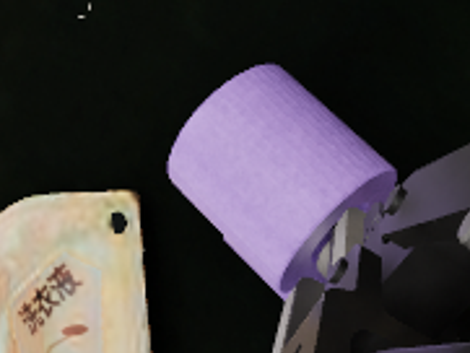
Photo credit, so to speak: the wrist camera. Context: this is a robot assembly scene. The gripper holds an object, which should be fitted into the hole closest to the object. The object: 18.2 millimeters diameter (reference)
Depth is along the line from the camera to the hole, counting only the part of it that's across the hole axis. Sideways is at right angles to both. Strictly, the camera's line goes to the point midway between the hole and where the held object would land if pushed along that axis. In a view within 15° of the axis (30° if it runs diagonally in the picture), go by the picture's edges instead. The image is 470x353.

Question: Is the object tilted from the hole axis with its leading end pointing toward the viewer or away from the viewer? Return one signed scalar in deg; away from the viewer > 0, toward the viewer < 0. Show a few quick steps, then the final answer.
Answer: If it were straight, the object would be seen about 78° from end-on
It's seen about 64° from end-on
Its tail end leans 78 - 64 = 14° toward the viewer, so its leading end points away from the viewer
Answer: 14
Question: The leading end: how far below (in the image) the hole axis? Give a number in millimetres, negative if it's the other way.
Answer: 2.7
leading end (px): (339, 248)
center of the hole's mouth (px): (339, 232)
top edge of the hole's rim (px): (367, 203)
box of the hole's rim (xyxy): [310, 202, 367, 262]
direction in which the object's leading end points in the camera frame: [-0.62, -0.56, 0.55]
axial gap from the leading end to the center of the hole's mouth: 3.1 mm
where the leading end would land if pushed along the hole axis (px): (330, 239)
